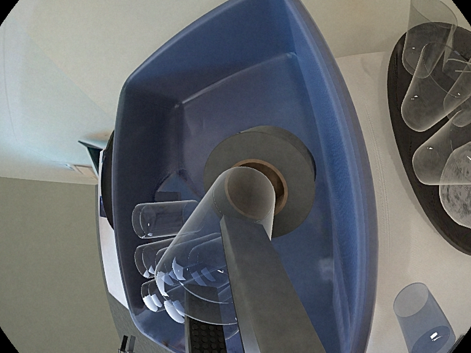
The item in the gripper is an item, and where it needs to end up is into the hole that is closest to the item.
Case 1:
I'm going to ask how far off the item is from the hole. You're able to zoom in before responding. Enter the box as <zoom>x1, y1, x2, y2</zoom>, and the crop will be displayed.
<zoom>80, 140, 290, 350</zoom>
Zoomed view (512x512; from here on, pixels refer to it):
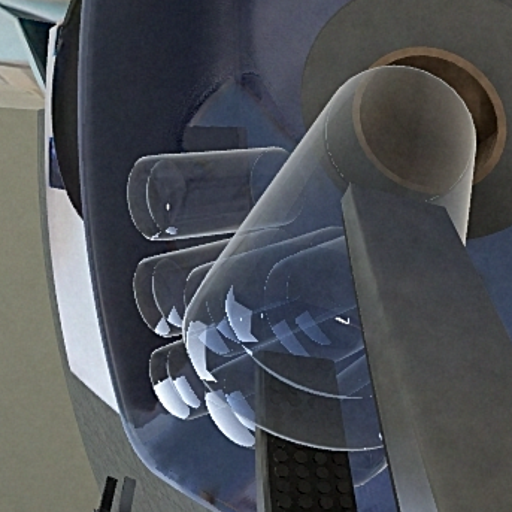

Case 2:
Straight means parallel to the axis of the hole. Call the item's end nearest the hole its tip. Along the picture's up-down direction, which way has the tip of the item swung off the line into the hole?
Downward

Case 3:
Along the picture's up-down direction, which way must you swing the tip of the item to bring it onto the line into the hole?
Upward

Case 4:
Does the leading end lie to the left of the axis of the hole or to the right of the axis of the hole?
Left

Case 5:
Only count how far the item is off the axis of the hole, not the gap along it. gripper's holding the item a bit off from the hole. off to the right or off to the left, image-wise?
to the left

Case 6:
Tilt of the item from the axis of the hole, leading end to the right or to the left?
Left

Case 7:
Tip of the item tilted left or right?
Left

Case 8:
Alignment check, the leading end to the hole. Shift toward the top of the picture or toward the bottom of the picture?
Down

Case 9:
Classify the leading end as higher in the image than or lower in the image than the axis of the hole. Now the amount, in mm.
Higher, 2.0 mm
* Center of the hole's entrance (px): (426, 125)
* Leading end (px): (398, 139)
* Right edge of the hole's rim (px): (497, 136)
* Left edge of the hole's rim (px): (359, 114)
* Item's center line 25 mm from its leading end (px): (387, 167)
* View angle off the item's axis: 25°
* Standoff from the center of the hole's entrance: 21.3 mm
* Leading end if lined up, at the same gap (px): (411, 146)
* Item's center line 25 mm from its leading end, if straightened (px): (375, 169)
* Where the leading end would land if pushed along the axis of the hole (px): (413, 118)
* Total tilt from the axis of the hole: 11°
